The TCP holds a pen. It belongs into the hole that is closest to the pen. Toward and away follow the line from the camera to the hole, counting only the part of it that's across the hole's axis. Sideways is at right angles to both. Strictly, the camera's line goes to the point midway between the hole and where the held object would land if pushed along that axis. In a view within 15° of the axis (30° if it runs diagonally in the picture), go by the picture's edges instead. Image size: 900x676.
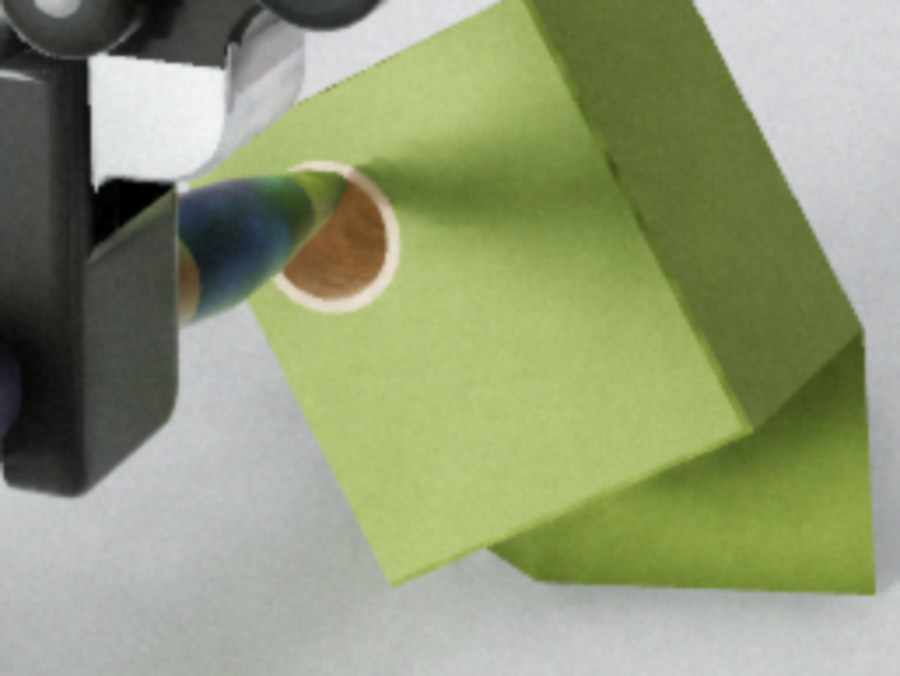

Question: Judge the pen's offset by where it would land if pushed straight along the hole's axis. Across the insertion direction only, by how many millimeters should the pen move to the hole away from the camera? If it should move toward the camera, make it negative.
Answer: +5 mm

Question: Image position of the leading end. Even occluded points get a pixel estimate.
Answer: (336, 183)

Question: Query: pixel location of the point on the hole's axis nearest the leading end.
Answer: (319, 241)

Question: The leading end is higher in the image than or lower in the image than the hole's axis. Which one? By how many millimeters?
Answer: higher, 4 mm

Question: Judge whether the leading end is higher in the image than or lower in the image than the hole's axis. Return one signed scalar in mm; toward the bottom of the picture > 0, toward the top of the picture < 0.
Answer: -4

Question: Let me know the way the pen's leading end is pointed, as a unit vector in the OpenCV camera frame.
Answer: [0.44, -0.12, 0.89]

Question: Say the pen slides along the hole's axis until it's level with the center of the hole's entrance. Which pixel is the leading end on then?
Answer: (344, 179)

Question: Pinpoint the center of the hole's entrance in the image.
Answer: (327, 237)
